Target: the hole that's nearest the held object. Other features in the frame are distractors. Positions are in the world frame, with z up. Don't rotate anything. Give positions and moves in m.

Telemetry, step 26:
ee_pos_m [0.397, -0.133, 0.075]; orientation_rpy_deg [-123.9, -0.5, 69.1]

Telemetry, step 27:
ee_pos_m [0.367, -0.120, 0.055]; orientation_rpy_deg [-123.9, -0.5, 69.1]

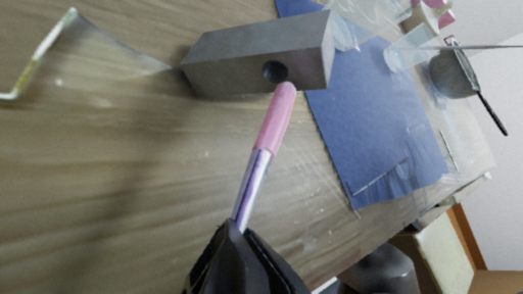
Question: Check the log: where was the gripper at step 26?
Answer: [0.397, -0.133, 0.075]
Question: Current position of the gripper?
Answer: [0.367, -0.120, 0.055]
